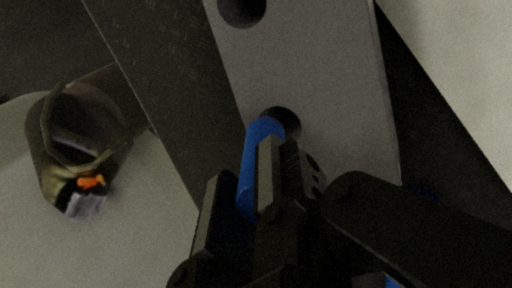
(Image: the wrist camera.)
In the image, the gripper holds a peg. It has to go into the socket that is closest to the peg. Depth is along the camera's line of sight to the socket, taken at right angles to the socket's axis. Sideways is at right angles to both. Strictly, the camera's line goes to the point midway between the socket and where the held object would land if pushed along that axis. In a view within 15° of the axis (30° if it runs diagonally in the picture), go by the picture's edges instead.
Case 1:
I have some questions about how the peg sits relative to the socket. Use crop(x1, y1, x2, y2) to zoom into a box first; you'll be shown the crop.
crop(230, 70, 340, 180)
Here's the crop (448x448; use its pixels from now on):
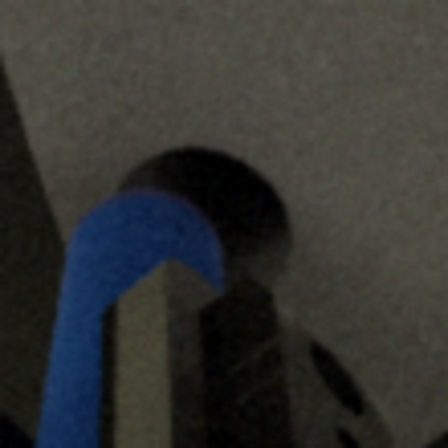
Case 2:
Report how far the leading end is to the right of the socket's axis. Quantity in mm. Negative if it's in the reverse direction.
-3.9
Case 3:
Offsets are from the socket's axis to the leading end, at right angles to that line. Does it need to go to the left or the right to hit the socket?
right
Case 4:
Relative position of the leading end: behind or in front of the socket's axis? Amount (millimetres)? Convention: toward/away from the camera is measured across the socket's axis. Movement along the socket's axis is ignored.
0.2 mm in front
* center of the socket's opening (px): (199, 234)
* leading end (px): (144, 256)
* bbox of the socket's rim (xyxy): [109, 147, 291, 317]
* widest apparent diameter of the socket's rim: 187 px
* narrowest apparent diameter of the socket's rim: 164 px
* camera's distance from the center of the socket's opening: 17.8 cm
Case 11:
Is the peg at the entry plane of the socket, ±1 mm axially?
no
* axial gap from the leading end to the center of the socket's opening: 10.3 mm
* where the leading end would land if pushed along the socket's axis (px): (168, 216)
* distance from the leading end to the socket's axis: 3.9 mm
